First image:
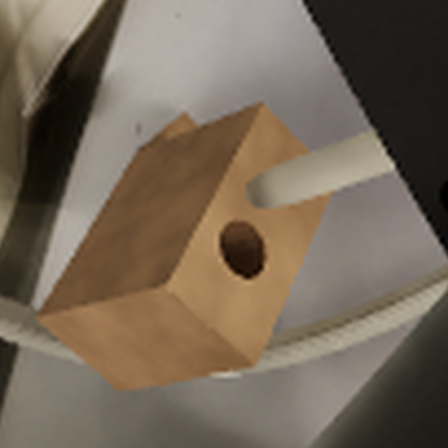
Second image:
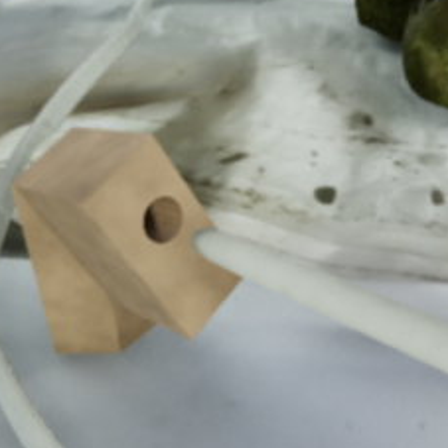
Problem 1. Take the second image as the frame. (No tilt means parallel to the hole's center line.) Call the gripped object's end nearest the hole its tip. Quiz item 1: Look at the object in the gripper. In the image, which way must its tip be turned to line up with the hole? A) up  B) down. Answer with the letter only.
B
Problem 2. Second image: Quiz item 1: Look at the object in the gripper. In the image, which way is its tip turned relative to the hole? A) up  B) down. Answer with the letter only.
A
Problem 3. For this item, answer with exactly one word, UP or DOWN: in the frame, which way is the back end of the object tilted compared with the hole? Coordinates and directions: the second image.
DOWN
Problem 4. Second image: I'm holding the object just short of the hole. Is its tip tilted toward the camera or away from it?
Toward the camera.
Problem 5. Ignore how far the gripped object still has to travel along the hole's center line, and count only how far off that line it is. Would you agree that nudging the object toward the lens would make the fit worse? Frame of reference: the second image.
No
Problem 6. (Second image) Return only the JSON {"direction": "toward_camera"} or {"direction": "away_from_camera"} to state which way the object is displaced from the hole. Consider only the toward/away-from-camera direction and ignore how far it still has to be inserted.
{"direction": "away_from_camera"}
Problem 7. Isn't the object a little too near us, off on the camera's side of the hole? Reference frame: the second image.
No
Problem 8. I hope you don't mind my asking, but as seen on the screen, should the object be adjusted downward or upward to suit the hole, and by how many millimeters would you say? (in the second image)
Upward, 1.7 mm
